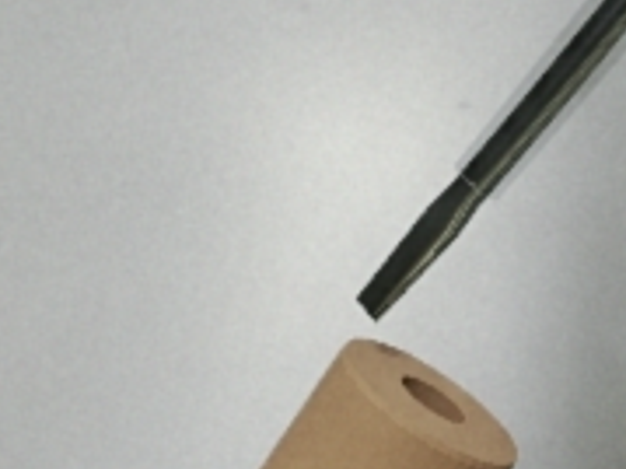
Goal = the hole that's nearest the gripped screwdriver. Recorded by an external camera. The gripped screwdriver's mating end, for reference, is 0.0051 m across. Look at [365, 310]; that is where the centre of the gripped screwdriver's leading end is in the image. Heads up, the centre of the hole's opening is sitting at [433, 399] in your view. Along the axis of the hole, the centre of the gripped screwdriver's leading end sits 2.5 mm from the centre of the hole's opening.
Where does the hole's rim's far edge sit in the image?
[437, 389]
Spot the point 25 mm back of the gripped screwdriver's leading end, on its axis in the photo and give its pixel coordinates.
[569, 70]
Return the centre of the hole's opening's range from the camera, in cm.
8.1 cm
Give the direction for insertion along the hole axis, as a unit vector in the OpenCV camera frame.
[-0.52, 0.83, 0.19]
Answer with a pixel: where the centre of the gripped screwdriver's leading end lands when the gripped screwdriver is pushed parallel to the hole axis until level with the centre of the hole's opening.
[349, 334]
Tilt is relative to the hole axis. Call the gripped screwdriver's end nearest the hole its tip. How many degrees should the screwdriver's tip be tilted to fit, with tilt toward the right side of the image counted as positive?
7°
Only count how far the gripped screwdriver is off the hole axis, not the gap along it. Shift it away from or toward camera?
Toward
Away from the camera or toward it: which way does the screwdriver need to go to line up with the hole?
toward
